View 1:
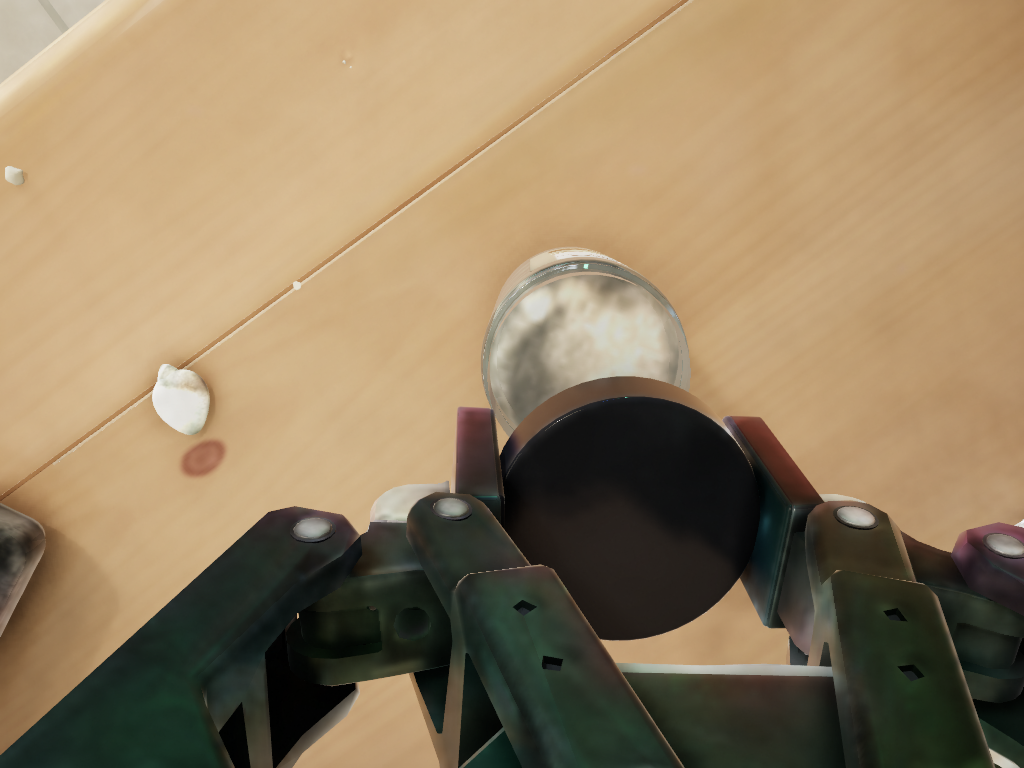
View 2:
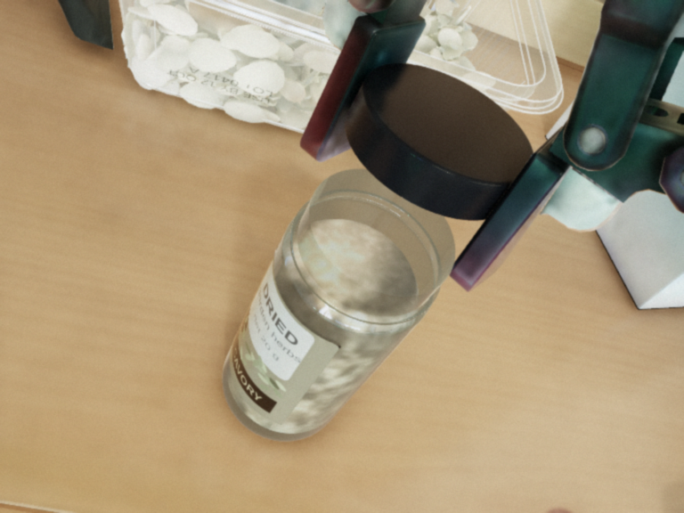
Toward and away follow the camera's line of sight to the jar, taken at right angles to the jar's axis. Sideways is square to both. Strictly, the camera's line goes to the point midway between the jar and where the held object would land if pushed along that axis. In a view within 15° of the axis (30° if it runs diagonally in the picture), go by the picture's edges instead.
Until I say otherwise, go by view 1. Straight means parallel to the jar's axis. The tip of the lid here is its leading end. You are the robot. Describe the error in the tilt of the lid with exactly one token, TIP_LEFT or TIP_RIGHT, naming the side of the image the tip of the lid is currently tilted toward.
TIP_LEFT

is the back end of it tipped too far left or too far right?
right

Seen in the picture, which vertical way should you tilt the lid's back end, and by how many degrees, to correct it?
Up, 7.6°

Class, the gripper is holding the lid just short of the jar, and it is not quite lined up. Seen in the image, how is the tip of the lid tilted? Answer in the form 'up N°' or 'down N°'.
up 7.6°

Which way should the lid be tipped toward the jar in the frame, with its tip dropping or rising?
dropping

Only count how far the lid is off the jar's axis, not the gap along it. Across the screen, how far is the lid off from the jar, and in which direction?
4.6 mm to the right

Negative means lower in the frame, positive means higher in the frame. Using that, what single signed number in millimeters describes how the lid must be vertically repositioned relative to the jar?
+19.1 mm
